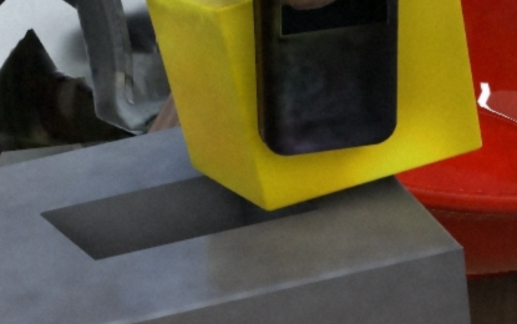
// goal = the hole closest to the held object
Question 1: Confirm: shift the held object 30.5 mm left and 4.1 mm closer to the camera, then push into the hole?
Not yet. Swing the held object's rear end 4° right and 5° farther from the camera, pivoting on its leading end. Then make that move, and guide it straight in.
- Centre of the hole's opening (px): [170, 211]
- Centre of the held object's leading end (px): [328, 158]
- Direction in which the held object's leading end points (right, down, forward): [0.27, 0.85, 0.45]
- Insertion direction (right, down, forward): [0.21, 0.90, 0.38]
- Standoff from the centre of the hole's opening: 3.2 mm
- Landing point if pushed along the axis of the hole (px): [331, 174]
